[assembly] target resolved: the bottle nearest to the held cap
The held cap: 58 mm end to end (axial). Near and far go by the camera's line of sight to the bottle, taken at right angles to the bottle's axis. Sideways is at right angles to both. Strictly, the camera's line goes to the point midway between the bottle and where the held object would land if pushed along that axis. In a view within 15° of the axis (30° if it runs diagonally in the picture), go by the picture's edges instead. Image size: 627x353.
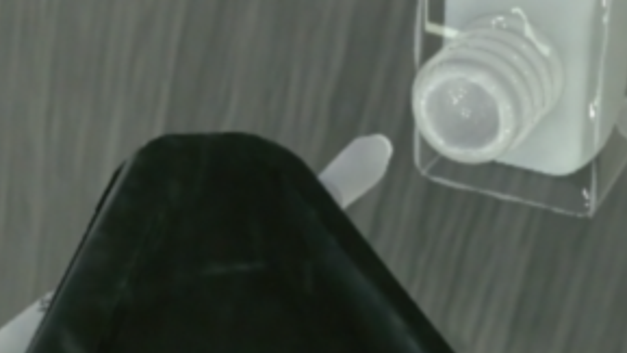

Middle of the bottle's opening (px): [461, 115]
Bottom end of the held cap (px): [382, 146]
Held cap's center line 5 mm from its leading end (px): [358, 168]
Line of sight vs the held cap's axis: 35°
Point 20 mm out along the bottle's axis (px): [370, 208]
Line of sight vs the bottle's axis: 33°
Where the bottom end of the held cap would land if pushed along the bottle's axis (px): [412, 117]
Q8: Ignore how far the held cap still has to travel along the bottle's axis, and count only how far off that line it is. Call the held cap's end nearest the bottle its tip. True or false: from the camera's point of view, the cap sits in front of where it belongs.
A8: False
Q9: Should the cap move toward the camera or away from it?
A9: toward
